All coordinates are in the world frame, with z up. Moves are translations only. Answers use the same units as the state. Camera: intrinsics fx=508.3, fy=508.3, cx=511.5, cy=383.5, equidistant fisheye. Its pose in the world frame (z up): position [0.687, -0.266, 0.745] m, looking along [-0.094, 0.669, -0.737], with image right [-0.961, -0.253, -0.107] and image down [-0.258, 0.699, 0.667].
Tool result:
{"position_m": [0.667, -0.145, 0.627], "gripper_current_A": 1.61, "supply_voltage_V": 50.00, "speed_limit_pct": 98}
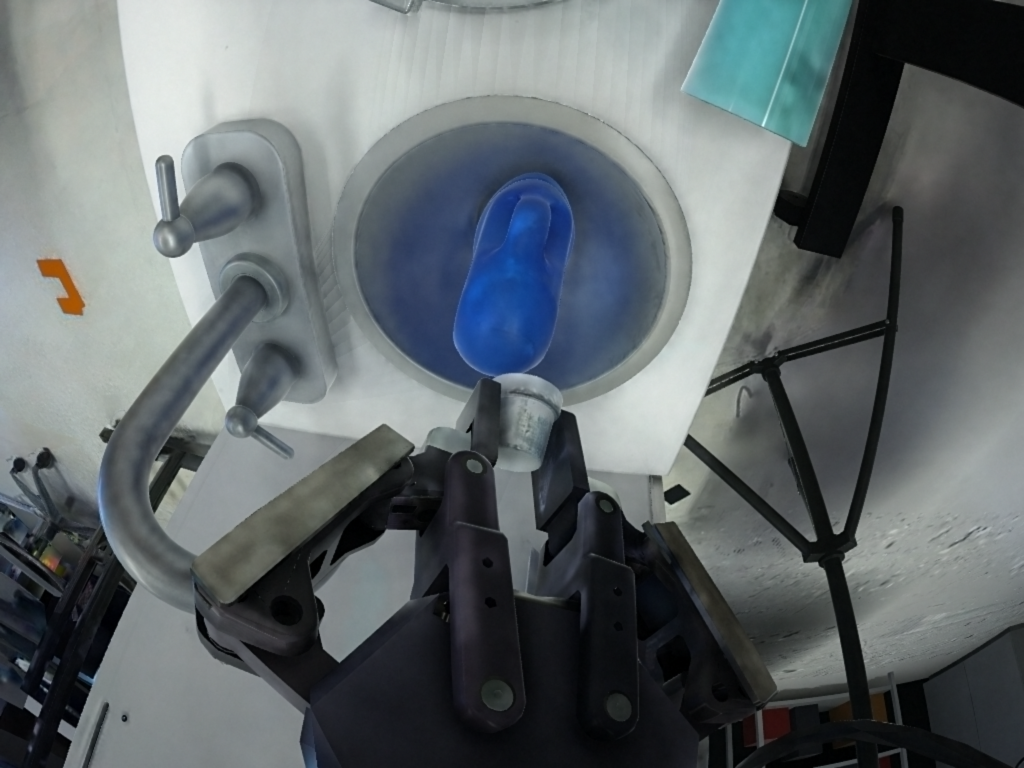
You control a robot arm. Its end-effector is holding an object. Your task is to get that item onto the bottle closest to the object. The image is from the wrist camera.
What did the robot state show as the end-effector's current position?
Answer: [0.667, -0.145, 0.627]
